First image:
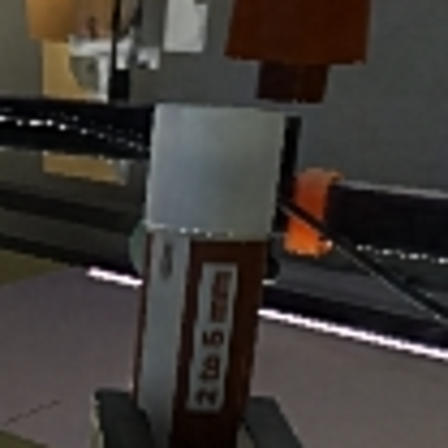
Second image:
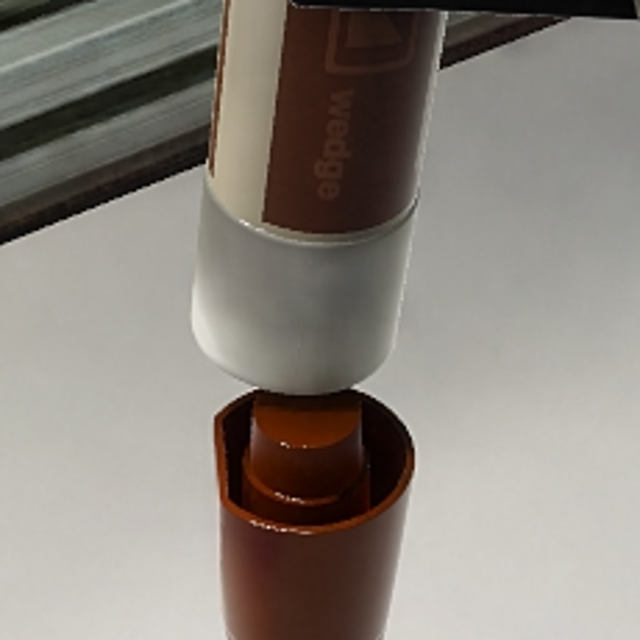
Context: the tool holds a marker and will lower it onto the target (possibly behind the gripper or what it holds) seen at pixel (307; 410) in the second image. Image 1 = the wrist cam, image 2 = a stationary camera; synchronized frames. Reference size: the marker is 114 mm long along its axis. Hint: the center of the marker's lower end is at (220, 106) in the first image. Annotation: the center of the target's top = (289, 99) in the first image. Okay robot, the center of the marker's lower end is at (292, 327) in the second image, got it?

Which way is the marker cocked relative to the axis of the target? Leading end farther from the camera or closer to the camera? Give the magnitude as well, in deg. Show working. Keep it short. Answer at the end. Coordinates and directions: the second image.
If it were straight, the marker would be seen about 48° from end-on
It's seen about 49° from end-on
Its tail end leans 49 - 48 = 1° farther from the camera, so its leading end points closer to the camera
So: closer, 1°

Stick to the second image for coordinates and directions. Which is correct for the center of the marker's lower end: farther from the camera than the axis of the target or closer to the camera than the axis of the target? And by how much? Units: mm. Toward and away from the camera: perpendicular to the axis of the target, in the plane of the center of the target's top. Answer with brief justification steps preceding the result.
The second image: leading end at (292, 327), target at (307, 410)
The first image: leading end at (220, 106), target at (289, 99)
Let g be the gap along the axis, d the offset away from the second image's camera, and s the offset to the right in the second image
s ≈ -1.3 mm
In the second image it looks 7.2 mm out along the axis: 0.72 g + 0.69 d = 7.2
In the first image it looks -9.1 mm across the axis (right is positive): -0.99 d + 0.13 s = -9.1
Solving: g = 1.4 mm, d = 9.0 mm
So: farther, 9.0 mm

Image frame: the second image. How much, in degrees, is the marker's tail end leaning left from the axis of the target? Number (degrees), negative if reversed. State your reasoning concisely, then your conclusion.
Leading end at (292, 327)
20 mm back along its center line: (317, 142)
If it were straight, that would be at (293, 142)
The difference has a component of 24.0 px right
At about 12.32 px/mm, that's 24.0 / 12.32 = 1.9 mm
Its tail end leans asin(1.9 / 20) = 5° that way, so its leading end points left
So: -5
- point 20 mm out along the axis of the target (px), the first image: (271, 245)
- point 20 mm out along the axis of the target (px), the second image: (308, 226)
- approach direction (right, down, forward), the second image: [0.00, 0.73, 0.68]
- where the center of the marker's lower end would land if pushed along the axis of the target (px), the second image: (292, 339)
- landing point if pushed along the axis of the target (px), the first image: (221, 96)

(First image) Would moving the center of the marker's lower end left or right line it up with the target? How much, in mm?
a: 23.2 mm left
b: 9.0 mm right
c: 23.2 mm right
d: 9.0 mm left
b

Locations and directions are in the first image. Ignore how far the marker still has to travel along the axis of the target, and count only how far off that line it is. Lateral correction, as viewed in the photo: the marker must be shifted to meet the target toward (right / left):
Right
